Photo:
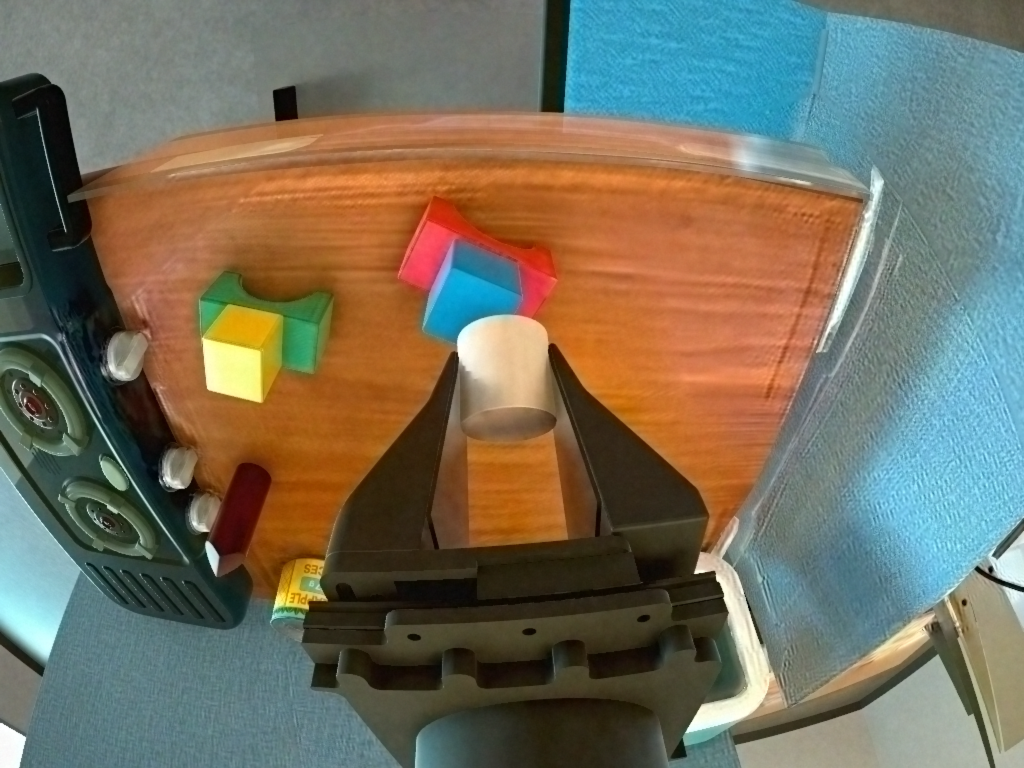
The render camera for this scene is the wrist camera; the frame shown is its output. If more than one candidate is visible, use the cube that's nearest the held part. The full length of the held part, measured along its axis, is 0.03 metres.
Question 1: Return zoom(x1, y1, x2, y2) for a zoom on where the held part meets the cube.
zoom(360, 180, 660, 480)
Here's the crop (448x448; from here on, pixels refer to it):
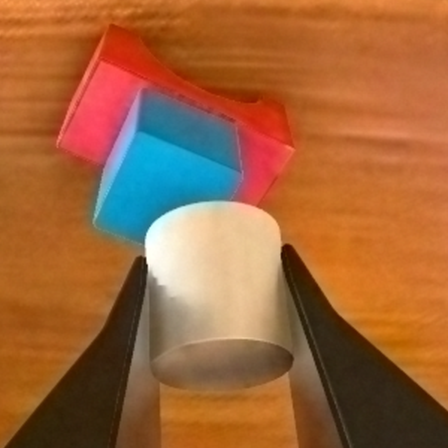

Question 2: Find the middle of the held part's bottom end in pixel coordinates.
(212, 236)

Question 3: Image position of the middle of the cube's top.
(166, 200)

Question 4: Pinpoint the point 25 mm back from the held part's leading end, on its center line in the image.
(220, 345)

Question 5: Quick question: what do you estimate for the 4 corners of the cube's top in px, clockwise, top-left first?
(136, 128), (246, 174), (194, 265), (90, 226)

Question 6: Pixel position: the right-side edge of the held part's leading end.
(279, 234)

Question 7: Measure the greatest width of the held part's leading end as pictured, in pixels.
134 px

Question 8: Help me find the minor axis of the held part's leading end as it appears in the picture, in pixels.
69 px

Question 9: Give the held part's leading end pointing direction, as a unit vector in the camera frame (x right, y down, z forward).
[-0.07, -0.90, 0.43]

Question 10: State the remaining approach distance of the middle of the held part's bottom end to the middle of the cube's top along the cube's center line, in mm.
27.5 mm

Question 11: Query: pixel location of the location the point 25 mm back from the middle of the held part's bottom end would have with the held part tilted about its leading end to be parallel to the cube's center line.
(215, 309)

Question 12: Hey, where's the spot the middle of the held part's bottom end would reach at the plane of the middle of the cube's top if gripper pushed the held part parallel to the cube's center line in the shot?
(210, 175)

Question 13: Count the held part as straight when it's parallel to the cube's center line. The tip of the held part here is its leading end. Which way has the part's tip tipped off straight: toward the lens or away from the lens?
Toward the lens, by 26°.

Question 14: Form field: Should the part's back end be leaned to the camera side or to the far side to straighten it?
The back end should be leaned 26° to the camera side.

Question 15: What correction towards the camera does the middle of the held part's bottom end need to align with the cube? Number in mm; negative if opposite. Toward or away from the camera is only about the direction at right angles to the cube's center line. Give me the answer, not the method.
-7.2

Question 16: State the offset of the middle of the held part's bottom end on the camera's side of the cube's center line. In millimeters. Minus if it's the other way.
7.2

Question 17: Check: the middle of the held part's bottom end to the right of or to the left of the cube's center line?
Right

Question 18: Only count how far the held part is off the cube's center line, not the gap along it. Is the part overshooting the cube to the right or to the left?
right

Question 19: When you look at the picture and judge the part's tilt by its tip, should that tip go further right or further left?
The tip should go further right.

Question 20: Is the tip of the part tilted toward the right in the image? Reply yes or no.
no
